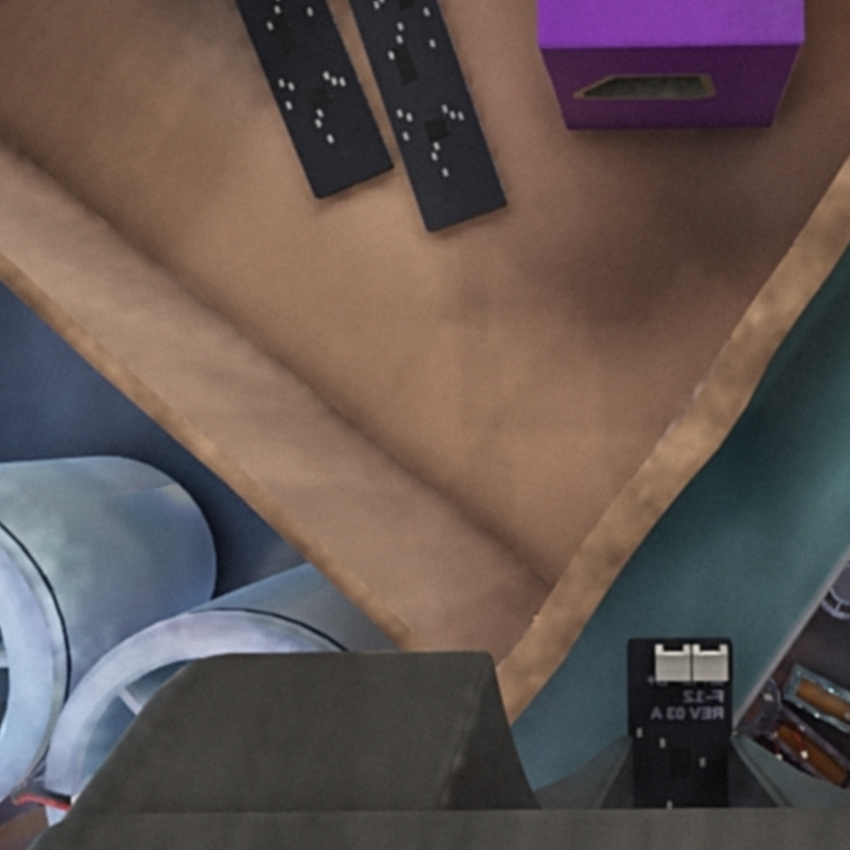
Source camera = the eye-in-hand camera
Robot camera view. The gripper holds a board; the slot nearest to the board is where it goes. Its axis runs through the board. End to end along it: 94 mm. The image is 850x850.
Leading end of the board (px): (679, 643)
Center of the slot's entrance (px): (644, 87)
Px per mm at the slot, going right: 4.9
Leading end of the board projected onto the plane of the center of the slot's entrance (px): (673, 64)
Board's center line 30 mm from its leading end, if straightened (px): (681, 811)

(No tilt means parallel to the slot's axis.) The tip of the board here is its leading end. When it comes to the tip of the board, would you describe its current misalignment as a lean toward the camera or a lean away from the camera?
Toward

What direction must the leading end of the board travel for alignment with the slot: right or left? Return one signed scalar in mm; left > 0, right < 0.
6

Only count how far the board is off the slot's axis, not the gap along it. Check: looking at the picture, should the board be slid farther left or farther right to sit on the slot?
Farther left

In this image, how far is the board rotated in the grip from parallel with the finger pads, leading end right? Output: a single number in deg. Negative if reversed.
0

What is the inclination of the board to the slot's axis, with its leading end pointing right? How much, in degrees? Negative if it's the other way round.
0

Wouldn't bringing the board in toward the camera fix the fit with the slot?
No

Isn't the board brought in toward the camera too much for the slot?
Yes
